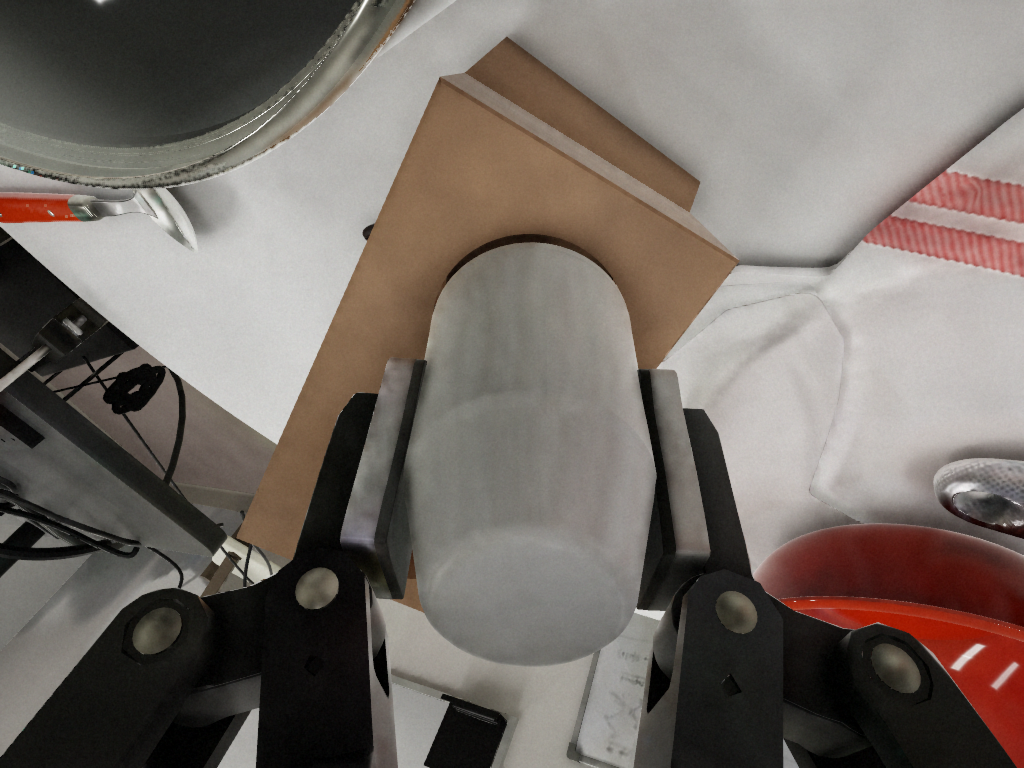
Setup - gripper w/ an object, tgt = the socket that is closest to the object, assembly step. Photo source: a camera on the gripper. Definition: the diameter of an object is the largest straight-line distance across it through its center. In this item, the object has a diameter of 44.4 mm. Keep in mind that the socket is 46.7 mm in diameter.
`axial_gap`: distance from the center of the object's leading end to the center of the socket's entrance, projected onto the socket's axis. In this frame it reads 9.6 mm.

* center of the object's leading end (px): [530, 336]
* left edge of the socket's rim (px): [432, 329]
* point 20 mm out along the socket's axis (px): [528, 368]
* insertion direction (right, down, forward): [0.03, -0.48, 0.88]
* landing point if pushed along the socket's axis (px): [530, 320]
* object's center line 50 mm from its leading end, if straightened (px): [528, 472]
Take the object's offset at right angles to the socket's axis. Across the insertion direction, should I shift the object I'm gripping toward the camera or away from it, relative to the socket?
I should shift it away from the camera.
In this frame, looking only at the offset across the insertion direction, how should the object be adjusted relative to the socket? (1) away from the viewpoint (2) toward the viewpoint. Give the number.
1
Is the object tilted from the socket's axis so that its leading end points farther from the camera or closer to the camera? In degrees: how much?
closer, 5 degrees
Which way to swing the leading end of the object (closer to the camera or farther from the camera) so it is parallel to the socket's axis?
farther
